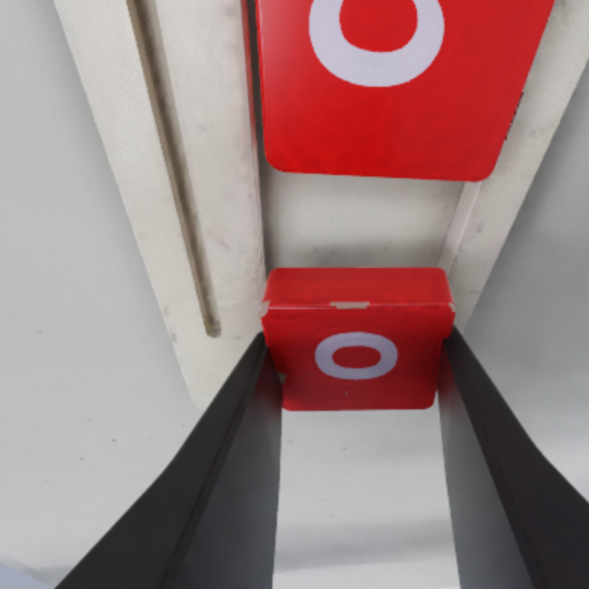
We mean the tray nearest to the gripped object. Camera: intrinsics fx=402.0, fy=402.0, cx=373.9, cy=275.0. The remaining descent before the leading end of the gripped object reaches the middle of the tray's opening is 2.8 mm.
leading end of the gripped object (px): (357, 326)
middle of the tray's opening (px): (353, 310)
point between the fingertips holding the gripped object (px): (363, 351)
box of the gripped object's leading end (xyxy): [265, 265, 448, 374]
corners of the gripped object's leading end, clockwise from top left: (265, 265), (448, 266), (426, 372), (286, 374)
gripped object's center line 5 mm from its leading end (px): (357, 347)
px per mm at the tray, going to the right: 5.0
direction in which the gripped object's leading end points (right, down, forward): [-0.04, -0.67, 0.74]
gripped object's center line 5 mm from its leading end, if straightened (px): (360, 347)
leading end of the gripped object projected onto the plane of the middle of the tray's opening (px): (356, 315)

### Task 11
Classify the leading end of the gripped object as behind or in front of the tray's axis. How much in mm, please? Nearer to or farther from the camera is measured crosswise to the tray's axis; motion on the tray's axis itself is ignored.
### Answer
1.7 mm behind

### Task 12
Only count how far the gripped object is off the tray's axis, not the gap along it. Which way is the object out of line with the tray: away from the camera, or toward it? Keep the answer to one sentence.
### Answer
It is out of line away from the camera.

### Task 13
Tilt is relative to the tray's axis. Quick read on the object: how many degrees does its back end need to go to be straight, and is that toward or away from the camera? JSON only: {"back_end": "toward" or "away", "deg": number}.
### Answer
{"back_end": "away", "deg": 3}

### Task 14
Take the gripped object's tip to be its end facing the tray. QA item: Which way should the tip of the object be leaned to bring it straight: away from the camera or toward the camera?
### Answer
The tip should be leaned 3° toward the camera.

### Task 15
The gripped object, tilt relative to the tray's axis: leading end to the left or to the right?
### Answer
right

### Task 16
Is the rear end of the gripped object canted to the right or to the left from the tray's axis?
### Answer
left

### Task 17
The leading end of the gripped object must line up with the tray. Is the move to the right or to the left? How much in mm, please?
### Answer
0.5 mm left

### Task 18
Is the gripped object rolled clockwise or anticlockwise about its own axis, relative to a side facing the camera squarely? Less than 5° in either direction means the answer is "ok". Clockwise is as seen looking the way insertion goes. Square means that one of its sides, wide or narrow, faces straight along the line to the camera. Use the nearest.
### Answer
ok

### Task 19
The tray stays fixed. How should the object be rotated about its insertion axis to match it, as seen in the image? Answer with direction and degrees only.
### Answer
clockwise 6 degrees

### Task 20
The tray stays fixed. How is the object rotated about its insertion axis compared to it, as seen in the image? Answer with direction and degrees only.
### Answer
counterclockwise 6 degrees

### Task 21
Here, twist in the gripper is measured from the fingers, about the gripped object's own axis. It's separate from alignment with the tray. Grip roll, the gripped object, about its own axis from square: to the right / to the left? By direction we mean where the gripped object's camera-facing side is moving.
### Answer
right
